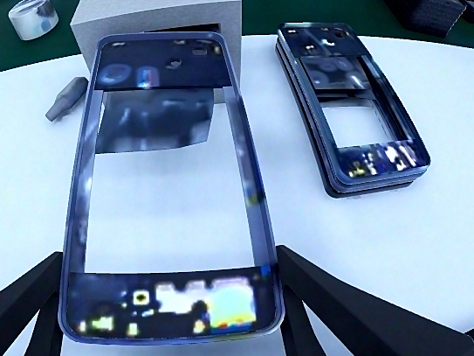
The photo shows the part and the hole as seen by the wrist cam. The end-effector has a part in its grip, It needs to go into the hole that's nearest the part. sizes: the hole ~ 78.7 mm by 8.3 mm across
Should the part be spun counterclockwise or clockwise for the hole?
Counterclockwise

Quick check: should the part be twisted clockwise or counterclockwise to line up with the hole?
counterclockwise

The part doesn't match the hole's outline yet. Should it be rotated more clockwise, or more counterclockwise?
It should be rotated more counterclockwise.

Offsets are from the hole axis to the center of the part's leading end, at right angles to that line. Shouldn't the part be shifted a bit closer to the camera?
No

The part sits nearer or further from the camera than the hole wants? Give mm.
Nearer, 3.9 mm.

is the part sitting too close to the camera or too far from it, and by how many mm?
too close to the camera, 3.9 mm
